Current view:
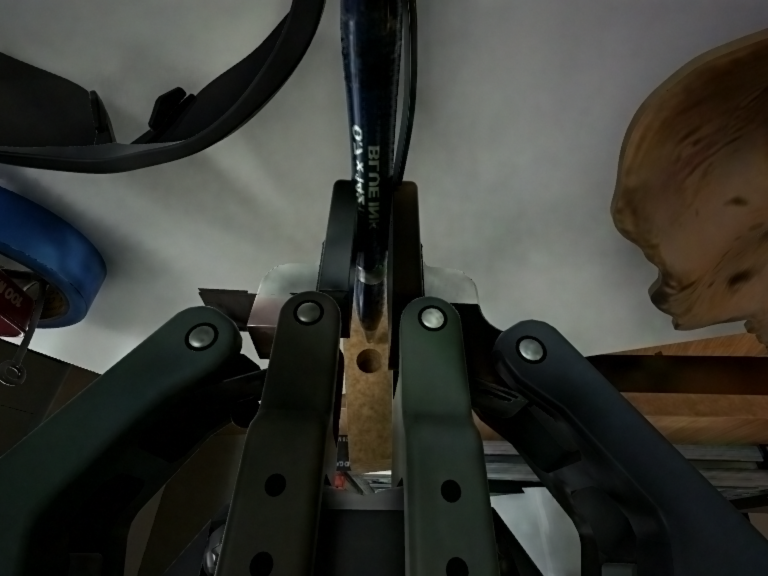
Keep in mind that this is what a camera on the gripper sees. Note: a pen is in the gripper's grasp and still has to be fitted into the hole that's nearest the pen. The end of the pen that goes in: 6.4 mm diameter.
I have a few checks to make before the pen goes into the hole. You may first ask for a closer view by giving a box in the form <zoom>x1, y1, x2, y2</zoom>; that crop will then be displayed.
<zoom>310, 280, 420, 390</zoom>
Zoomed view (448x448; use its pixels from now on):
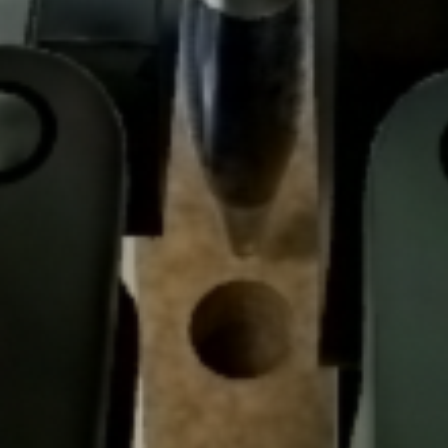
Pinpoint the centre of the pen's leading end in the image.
(243, 248)
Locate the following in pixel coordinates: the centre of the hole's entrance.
(242, 328)
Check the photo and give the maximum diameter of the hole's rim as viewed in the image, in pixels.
108
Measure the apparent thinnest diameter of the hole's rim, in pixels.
99
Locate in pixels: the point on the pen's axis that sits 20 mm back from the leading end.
(244, 157)
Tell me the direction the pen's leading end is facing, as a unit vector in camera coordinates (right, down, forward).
[-0.03, 0.56, 0.82]
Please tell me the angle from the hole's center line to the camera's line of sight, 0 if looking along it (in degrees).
24
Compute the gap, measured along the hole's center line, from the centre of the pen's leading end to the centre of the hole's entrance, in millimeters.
5
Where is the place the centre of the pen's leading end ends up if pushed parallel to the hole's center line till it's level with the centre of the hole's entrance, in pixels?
(244, 269)
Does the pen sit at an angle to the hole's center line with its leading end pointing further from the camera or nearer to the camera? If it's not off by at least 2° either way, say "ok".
ok
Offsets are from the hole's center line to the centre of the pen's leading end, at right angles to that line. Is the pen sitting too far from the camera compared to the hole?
Yes
